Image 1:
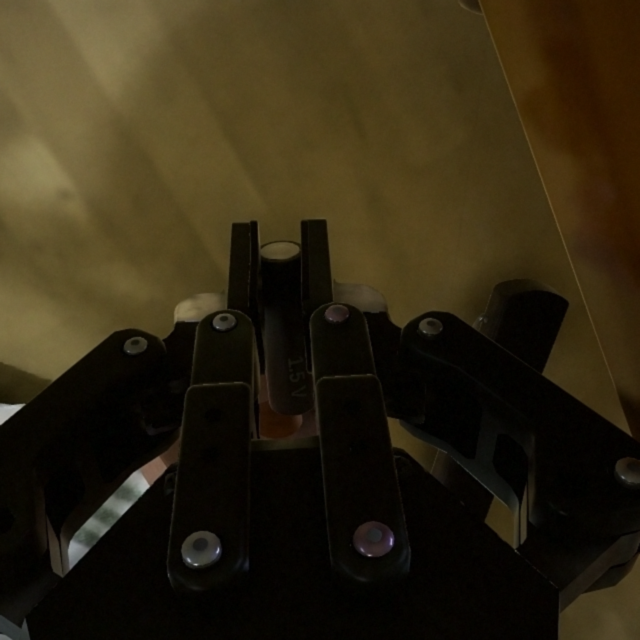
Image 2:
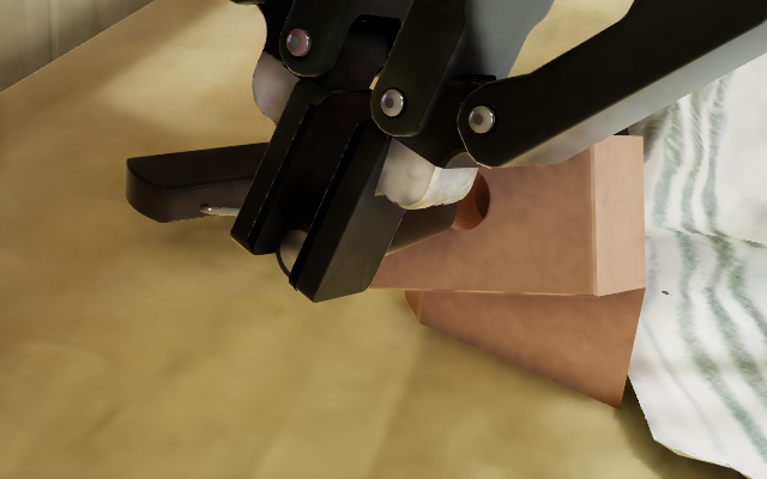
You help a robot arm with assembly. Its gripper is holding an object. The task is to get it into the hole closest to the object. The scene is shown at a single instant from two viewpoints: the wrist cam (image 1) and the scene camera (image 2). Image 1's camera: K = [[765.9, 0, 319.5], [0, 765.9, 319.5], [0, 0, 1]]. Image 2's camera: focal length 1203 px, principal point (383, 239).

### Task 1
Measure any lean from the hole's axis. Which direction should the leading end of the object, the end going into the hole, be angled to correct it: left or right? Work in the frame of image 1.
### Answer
left

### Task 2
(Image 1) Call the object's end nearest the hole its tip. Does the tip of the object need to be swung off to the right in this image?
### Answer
No.

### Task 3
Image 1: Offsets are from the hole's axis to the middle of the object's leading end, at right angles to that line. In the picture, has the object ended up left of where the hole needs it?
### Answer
No

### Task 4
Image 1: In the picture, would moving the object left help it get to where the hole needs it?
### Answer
Yes

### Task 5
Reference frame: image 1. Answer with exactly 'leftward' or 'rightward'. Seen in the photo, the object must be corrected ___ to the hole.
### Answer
leftward

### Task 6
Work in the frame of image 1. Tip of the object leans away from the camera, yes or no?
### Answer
No

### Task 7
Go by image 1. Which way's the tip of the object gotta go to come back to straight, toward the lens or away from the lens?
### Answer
Away

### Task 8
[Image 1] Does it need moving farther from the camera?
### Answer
No.

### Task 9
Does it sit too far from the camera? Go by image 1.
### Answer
Yes.

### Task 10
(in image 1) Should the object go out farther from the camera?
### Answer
No
